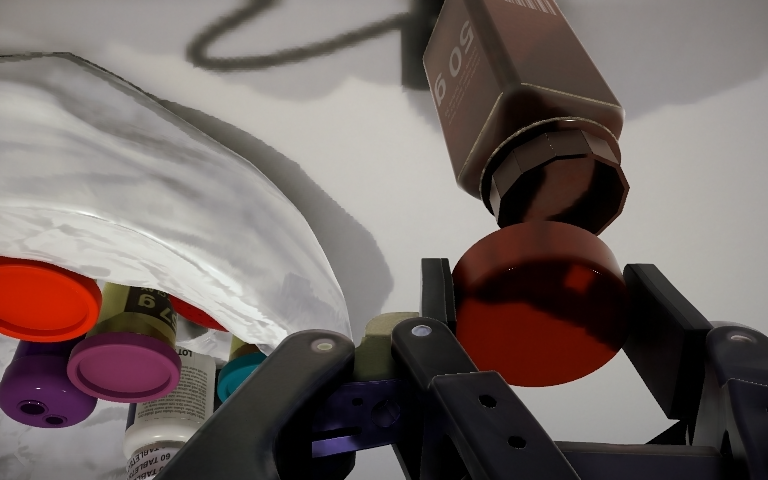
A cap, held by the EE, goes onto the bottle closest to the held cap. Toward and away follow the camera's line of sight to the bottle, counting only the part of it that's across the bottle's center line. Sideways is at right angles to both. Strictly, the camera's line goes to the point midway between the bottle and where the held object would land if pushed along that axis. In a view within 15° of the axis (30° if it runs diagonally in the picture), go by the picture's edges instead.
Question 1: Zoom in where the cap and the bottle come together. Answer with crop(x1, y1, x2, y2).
crop(260, 40, 700, 480)
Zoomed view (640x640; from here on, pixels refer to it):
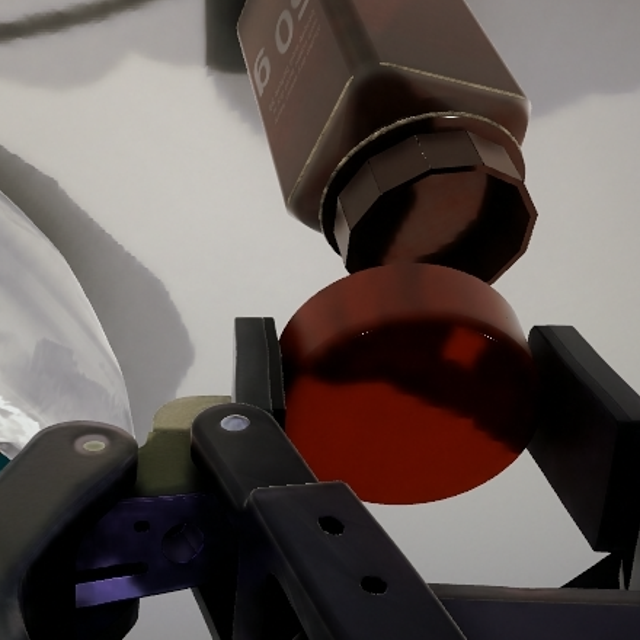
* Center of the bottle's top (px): (440, 242)
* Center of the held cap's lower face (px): (396, 364)
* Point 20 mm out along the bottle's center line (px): (473, 317)
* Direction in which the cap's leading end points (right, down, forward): [0.05, -0.57, 0.82]
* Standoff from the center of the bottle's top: 26 mm
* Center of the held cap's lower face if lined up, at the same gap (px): (485, 343)
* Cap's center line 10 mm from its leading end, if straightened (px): (412, 409)
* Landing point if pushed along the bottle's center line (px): (361, 262)
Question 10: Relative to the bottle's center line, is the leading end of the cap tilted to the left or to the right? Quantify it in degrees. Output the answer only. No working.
Right, 3 deg
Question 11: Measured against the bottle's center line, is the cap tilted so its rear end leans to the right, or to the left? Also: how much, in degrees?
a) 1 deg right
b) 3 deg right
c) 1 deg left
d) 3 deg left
d
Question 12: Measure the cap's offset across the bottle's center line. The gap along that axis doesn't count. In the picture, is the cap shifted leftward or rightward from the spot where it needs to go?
It's shifted leftward.
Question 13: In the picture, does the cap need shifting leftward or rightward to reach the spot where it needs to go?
It needs shifting rightward.
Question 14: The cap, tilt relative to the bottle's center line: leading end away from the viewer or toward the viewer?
Away
